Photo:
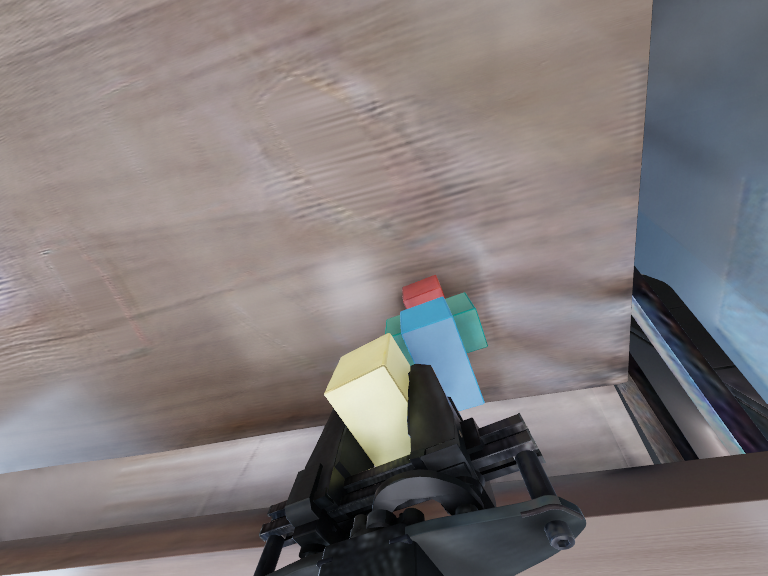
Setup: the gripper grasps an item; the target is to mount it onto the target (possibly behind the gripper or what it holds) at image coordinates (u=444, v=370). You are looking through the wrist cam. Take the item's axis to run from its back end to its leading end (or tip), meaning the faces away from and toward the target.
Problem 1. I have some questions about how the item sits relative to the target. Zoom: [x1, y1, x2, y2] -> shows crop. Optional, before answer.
[250, 210, 560, 520]
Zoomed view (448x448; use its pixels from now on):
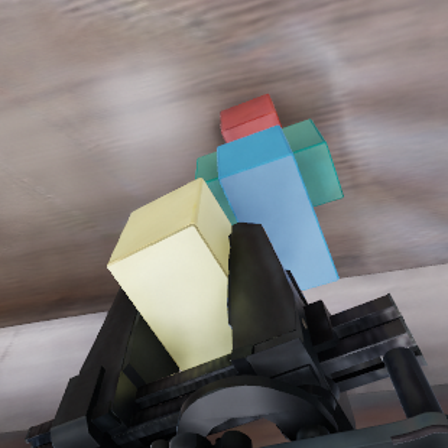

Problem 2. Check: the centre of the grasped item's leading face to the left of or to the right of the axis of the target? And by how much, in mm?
left, 26.7 mm

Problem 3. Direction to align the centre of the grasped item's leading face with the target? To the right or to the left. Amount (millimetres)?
right, 26.7 mm

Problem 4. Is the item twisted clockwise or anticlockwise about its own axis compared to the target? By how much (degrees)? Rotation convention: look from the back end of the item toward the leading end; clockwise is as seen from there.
anticlockwise, 8°

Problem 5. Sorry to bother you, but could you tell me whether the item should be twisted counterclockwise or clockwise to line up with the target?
Clockwise

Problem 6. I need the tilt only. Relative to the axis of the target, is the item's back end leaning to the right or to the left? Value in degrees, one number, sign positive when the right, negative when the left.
-2

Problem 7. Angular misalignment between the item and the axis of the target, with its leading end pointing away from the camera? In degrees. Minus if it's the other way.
5

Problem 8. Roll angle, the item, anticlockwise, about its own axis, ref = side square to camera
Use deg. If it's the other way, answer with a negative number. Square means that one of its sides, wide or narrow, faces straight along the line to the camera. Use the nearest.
33
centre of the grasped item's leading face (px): (210, 264)
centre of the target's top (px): (281, 232)
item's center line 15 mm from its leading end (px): (208, 295)
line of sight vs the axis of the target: 37°
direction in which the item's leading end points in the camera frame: [0.08, -0.27, 0.96]
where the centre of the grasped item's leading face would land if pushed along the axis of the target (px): (211, 235)
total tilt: 5°
